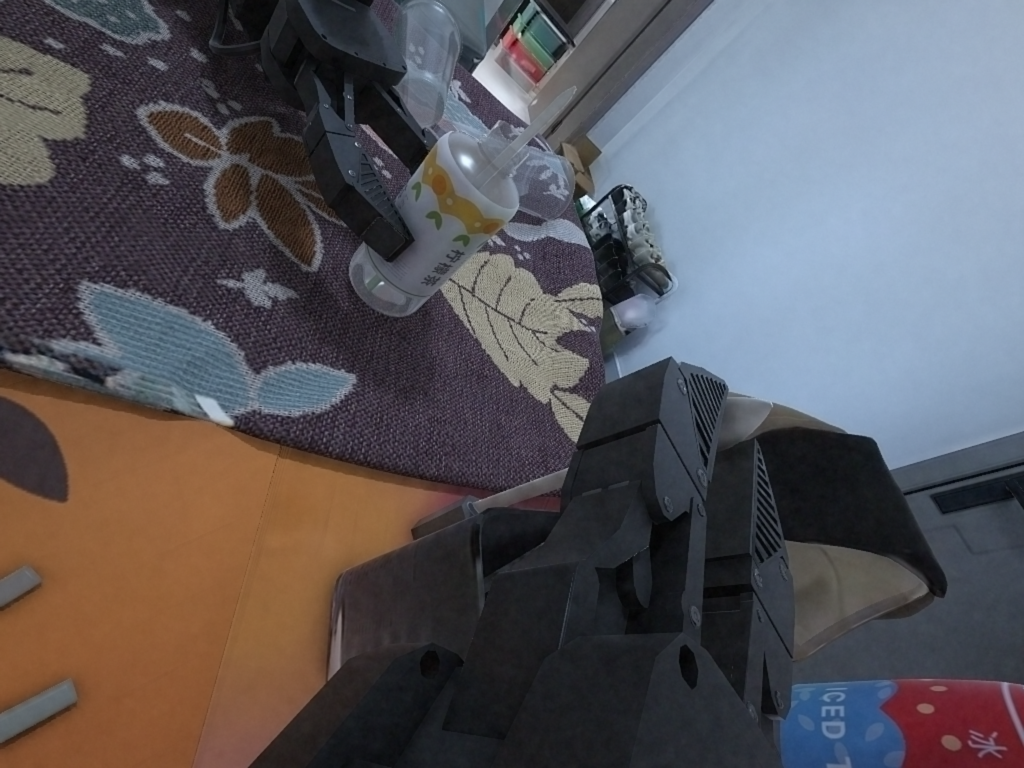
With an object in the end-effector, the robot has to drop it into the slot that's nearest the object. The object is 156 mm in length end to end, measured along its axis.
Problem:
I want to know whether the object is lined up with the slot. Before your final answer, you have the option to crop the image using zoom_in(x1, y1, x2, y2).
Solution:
zoom_in(430, 460, 530, 560)
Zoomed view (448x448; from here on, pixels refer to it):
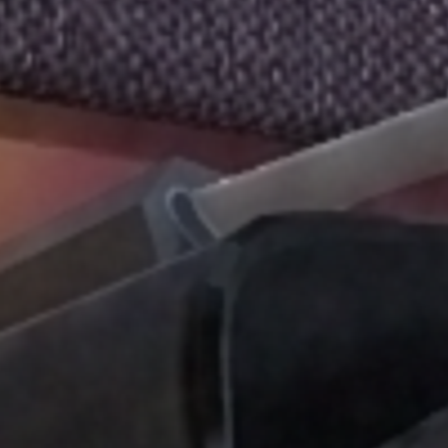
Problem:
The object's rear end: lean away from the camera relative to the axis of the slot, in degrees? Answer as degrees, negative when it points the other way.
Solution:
4
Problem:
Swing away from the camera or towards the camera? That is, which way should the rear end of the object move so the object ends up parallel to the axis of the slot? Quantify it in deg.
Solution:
towards, 4 degrees
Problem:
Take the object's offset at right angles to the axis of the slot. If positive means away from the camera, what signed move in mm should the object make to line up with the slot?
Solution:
+2 mm
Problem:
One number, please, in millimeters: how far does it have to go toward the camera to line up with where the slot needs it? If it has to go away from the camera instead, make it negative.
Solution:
-2 mm
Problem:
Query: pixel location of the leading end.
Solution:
(210, 219)
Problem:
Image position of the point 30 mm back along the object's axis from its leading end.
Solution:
(387, 156)
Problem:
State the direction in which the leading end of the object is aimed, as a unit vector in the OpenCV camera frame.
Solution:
[-0.73, 0.40, 0.55]
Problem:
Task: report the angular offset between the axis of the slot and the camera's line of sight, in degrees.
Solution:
41 degrees
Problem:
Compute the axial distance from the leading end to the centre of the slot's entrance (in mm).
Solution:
4 mm
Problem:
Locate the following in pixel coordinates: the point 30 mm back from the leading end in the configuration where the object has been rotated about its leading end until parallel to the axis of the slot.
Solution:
(369, 146)
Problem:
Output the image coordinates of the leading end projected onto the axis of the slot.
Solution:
(220, 215)
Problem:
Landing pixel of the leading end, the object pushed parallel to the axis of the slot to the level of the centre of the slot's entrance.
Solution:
(189, 229)
